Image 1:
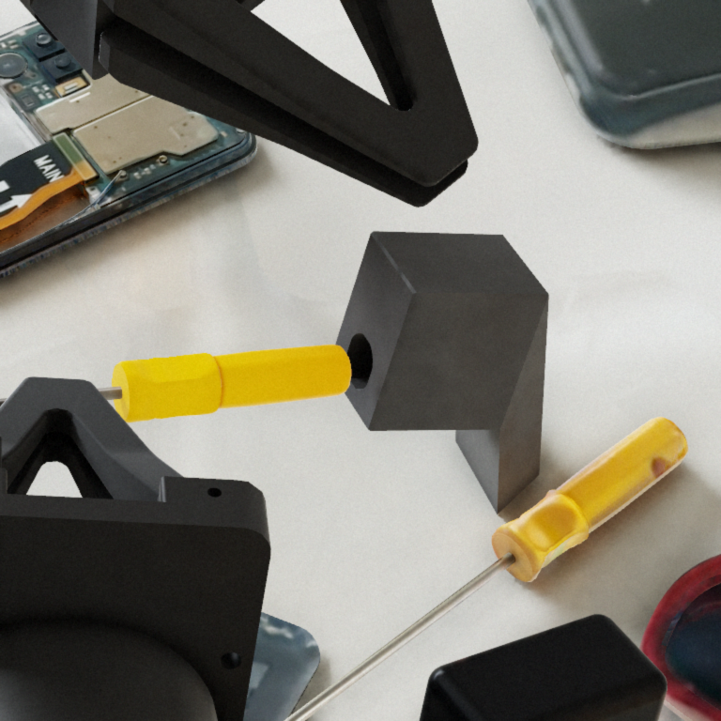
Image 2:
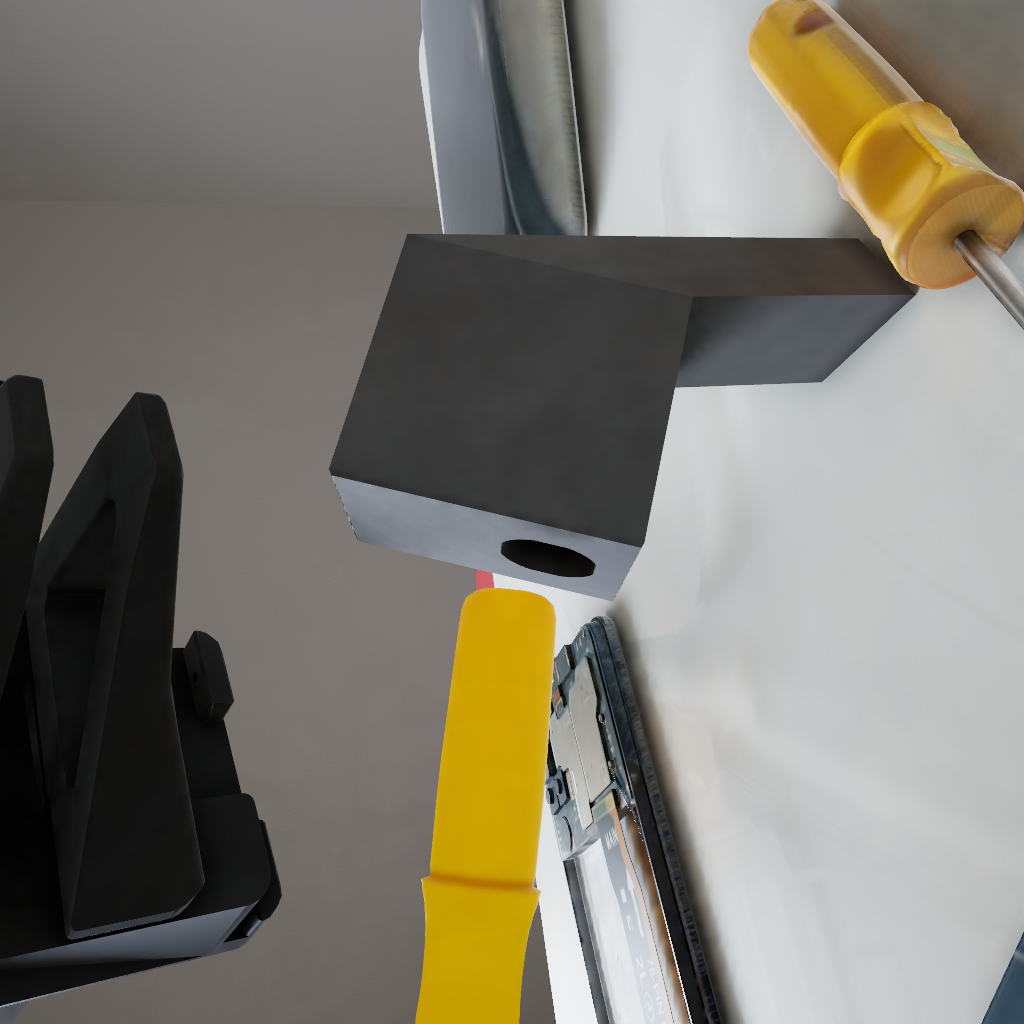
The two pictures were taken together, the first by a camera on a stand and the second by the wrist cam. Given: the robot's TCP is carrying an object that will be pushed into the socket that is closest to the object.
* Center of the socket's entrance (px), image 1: (359, 361)
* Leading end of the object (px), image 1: (345, 368)
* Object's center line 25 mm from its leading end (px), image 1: (237, 380)
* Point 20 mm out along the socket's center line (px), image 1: (278, 361)
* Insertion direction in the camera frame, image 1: [0.89, 0.00, 0.46]
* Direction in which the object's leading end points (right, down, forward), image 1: [0.92, -0.10, 0.37]
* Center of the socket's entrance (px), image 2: (547, 559)
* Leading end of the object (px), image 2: (510, 595)
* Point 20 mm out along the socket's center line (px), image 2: (510, 717)
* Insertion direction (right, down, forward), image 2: [0.23, -0.91, 0.34]
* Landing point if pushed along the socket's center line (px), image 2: (525, 534)
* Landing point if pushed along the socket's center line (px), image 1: (375, 368)
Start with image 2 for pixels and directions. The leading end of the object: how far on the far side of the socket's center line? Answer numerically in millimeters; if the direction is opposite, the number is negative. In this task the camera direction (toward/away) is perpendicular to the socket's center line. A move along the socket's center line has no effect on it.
-7.3
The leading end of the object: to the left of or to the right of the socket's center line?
Left
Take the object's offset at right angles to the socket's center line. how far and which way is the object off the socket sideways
3.3 mm left
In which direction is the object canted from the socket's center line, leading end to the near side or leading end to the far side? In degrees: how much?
Near side, 1.1°
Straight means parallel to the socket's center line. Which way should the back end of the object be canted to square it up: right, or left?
It should be canted left.
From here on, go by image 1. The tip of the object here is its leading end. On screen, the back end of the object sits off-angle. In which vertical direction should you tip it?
Up
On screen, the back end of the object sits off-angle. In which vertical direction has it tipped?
Down
